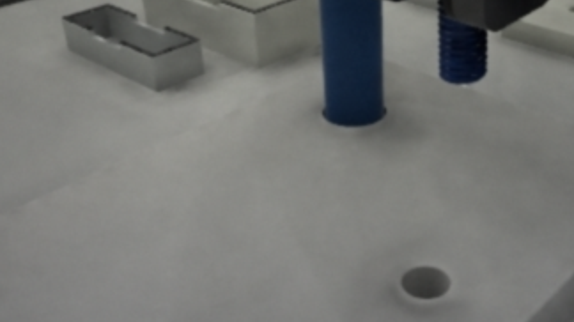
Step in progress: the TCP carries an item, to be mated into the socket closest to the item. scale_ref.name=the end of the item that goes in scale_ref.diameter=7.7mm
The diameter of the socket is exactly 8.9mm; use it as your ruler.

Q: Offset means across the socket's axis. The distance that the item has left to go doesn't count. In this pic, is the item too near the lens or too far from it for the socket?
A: Too far

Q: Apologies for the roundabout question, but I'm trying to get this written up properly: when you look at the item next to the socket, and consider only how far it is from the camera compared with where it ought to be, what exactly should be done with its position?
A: Move it closer to the camera

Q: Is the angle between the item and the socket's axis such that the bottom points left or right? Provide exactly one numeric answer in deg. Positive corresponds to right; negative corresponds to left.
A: 2.1

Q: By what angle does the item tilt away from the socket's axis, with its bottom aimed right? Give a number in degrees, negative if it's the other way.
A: 2.1

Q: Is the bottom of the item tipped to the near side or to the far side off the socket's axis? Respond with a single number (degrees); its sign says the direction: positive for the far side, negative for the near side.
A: 3.1

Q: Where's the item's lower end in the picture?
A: [462, 74]

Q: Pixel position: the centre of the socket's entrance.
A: [426, 281]

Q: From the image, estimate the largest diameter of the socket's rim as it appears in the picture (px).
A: 48 px

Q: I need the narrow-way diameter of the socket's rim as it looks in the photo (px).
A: 31 px

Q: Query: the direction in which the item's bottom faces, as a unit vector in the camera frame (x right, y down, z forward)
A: [0.04, 0.85, 0.53]

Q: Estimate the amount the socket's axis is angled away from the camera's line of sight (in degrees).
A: 50.0°

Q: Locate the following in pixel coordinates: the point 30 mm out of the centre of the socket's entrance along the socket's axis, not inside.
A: [428, 143]

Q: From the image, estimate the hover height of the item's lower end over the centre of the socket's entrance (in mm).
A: 42.0 mm

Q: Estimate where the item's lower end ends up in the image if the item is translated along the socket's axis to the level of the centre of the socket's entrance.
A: [454, 275]
